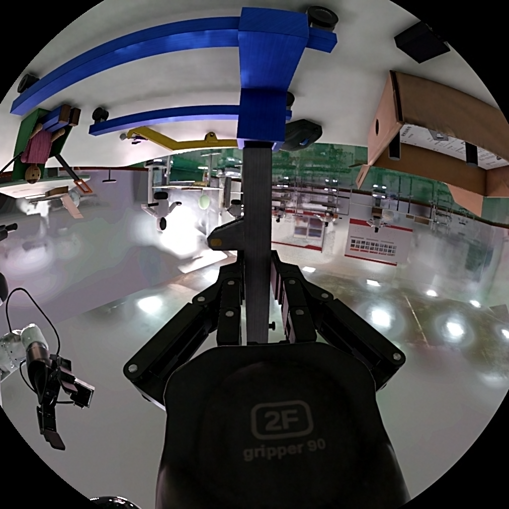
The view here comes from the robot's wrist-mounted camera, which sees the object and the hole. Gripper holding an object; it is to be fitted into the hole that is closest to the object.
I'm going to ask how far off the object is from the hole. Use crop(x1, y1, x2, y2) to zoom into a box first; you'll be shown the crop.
crop(200, 120, 330, 250)
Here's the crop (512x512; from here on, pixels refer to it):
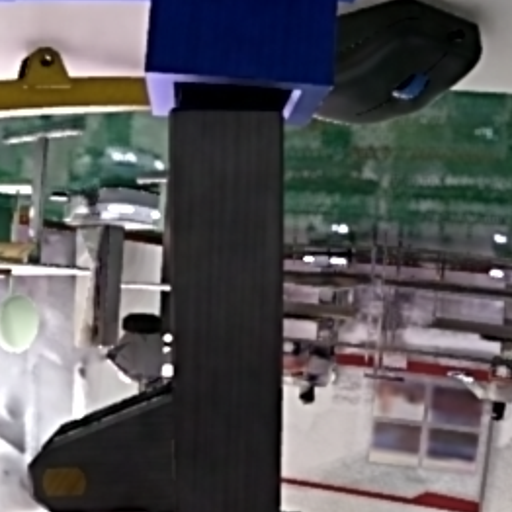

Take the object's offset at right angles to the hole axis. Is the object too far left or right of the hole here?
left

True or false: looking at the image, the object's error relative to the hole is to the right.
False

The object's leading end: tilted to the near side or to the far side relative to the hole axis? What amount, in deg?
near side, 3°

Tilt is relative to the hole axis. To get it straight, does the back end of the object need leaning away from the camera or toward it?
Toward the camera

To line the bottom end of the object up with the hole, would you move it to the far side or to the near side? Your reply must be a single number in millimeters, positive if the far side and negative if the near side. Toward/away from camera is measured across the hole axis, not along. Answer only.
1.9

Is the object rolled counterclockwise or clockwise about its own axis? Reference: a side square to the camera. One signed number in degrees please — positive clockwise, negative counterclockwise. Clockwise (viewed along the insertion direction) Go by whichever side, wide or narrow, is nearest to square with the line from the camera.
3

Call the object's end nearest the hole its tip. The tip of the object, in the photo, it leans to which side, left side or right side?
left

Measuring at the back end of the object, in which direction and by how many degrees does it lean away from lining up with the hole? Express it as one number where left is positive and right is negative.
-4°
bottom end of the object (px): (223, 116)
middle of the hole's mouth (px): (234, 100)
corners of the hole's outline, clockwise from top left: (176, 81), (298, 91), (284, 118), (177, 110)
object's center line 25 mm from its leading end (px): (224, 247)
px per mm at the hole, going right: 5.4
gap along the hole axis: 3.8 mm
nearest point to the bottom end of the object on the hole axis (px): (232, 119)
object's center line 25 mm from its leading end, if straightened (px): (215, 246)
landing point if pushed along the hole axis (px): (225, 97)
